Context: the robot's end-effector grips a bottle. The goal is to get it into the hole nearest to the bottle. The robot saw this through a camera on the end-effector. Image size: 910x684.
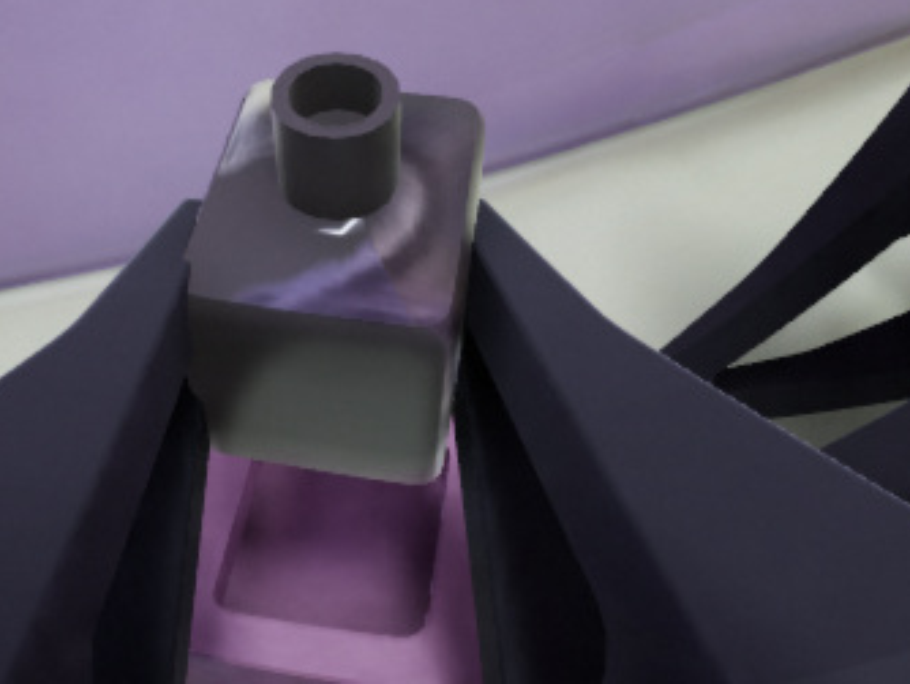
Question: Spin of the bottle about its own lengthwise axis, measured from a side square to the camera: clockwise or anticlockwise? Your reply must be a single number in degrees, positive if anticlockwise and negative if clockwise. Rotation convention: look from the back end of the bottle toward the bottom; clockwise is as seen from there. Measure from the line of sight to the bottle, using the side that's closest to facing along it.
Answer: -9

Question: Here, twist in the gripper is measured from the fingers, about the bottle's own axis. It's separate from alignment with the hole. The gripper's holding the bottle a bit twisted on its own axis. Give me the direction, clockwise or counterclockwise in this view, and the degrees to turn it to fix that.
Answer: Counterclockwise, 12°

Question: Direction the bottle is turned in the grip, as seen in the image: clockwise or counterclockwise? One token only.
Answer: clockwise

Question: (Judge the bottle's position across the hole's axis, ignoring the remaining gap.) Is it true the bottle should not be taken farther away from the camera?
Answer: No

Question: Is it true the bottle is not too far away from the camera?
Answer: Yes

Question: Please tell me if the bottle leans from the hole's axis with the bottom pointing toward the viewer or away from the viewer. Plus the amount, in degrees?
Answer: 4° away

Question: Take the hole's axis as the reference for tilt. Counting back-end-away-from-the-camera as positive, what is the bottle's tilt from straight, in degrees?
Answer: -4 degrees

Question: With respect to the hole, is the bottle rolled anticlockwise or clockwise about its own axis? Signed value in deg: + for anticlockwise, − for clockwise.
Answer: -1

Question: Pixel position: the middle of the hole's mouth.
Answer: x=338, y=522

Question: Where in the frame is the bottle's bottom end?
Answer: x=344, y=360

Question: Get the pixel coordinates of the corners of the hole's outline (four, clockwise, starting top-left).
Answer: x=263, y=414, x=452, y=439, x=425, y=641, x=208, y=607

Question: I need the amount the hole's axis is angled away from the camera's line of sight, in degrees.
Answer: 29

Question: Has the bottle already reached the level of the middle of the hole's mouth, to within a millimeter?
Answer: No

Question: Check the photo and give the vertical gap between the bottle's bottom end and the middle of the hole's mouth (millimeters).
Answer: 46.5

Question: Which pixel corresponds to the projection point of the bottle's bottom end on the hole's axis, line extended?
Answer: x=346, y=333

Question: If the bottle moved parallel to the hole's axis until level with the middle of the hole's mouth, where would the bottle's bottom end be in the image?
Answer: x=336, y=545

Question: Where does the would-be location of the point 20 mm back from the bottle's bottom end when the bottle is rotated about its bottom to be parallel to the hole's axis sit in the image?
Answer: x=348, y=241

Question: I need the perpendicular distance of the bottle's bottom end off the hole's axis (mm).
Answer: 4.1
